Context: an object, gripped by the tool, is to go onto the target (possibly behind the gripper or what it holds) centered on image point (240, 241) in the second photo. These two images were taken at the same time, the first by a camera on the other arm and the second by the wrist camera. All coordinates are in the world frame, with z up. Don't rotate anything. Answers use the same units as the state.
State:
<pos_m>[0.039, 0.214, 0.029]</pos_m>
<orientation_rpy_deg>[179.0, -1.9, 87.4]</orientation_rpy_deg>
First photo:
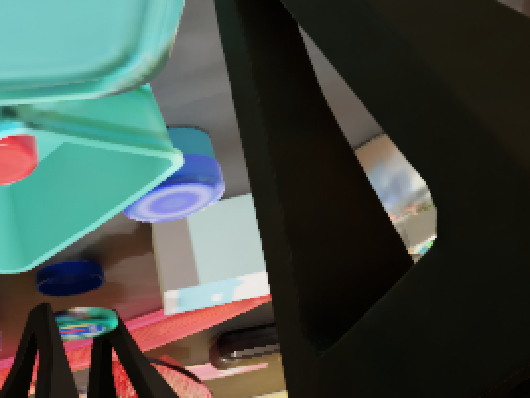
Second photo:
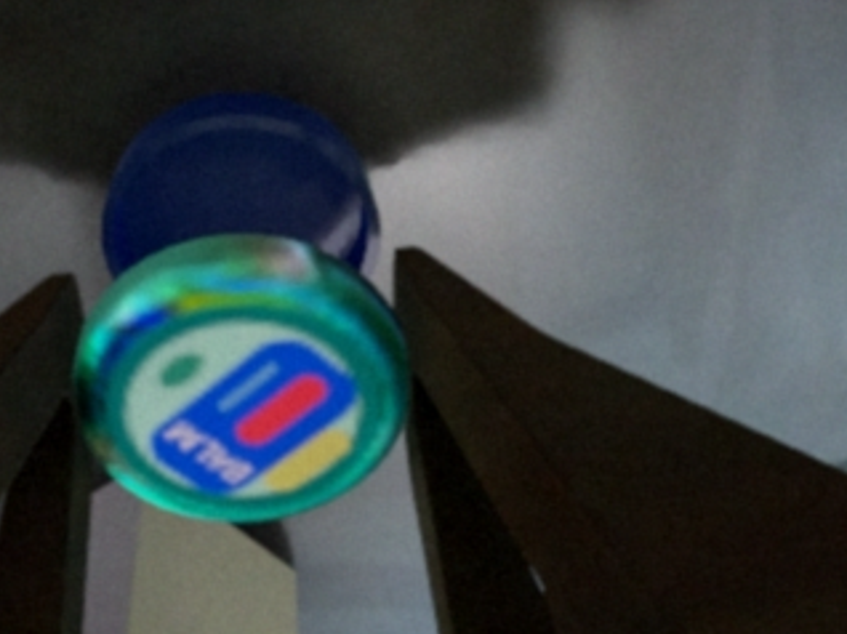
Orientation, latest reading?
[179.0, -1.9, 87.4]

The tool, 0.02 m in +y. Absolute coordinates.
[0.039, 0.234, 0.029]
